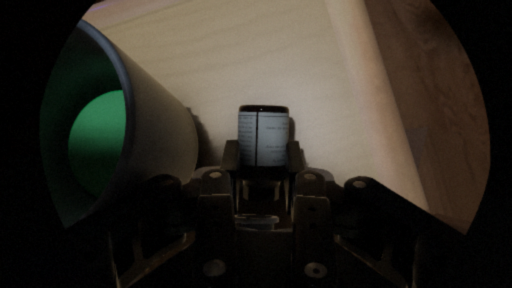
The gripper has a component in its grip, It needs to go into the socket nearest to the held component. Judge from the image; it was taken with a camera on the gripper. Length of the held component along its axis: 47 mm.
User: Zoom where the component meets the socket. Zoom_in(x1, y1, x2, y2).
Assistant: zoom_in(150, 80, 320, 250)
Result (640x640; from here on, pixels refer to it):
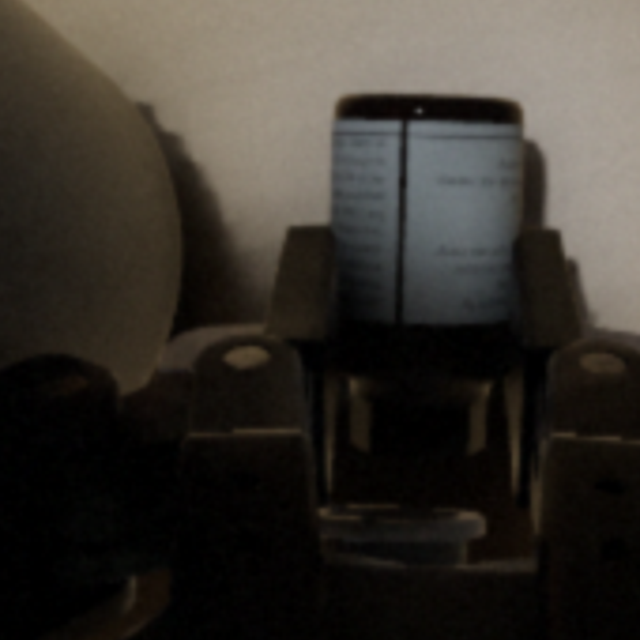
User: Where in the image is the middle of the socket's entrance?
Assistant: (393, 513)
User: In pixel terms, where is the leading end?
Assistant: (417, 444)
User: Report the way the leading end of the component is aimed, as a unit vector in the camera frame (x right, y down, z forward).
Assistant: [-0.03, 1.00, 0.07]
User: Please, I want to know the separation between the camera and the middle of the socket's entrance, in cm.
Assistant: 19.3 cm
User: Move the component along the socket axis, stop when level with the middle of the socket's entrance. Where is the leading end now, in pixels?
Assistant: (416, 513)
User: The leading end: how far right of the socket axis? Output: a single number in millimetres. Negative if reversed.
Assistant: 3.1
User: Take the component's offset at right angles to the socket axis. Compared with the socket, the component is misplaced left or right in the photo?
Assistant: Right
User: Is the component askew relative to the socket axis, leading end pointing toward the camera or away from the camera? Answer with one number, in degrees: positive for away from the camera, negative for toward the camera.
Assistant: 11
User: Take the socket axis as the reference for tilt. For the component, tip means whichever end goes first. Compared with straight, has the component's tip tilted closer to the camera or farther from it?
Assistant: Farther from the camera.
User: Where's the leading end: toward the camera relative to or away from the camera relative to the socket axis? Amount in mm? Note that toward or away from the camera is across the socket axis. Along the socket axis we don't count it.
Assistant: Unclear from this view: probably between 4.0 mm toward and 21.0 mm away. I'd look again from closer, or from another side.
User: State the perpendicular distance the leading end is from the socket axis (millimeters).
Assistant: 3.2 mm
